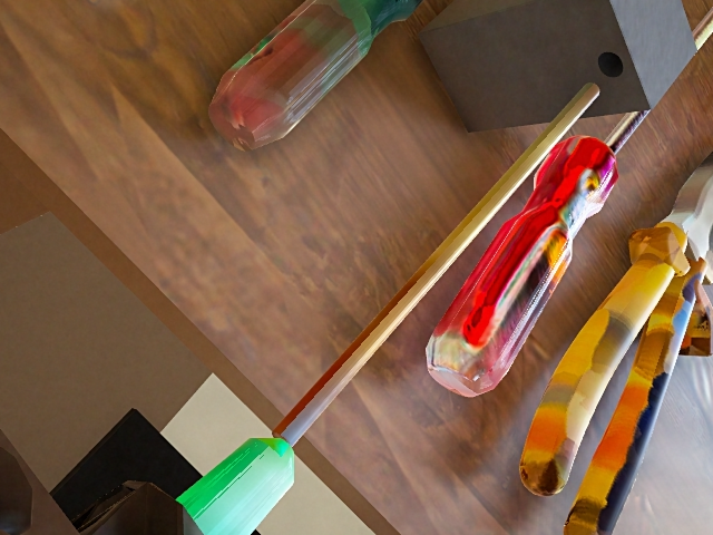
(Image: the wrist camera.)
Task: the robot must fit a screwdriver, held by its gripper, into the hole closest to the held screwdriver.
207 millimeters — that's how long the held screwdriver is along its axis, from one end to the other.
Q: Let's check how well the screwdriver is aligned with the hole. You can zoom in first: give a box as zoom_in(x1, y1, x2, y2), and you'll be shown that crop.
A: zoom_in(520, 30, 650, 160)
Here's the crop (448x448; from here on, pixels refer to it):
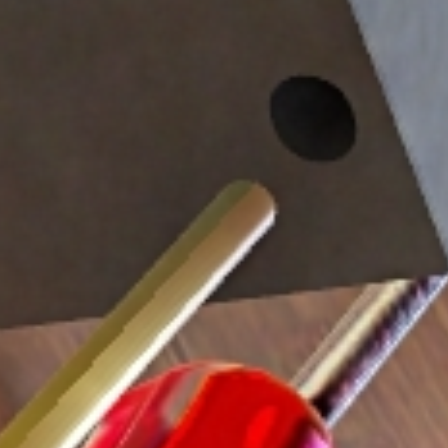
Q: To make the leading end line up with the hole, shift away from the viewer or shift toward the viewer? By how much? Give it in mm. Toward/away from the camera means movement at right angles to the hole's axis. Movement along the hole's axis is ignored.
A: Toward, 0.4 mm
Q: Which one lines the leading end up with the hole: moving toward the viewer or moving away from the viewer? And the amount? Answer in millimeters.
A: Toward, 0.4 mm
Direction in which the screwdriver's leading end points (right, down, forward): [0.61, -0.57, 0.55]
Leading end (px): [249, 204]
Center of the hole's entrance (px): [312, 119]
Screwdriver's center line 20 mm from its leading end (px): [128, 324]
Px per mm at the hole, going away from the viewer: 10.5
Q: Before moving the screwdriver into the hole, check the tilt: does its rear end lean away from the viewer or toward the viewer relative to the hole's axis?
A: Toward
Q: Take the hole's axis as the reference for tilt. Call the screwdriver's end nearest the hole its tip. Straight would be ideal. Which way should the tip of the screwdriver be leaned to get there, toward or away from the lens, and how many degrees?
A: Toward the lens, 7°
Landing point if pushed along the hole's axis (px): [315, 126]
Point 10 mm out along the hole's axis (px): [253, 188]
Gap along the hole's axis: 11.2 mm
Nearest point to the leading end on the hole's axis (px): [246, 197]
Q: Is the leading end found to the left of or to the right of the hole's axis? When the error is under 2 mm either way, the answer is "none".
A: none
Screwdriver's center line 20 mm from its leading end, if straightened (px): [122, 354]
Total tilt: 8°
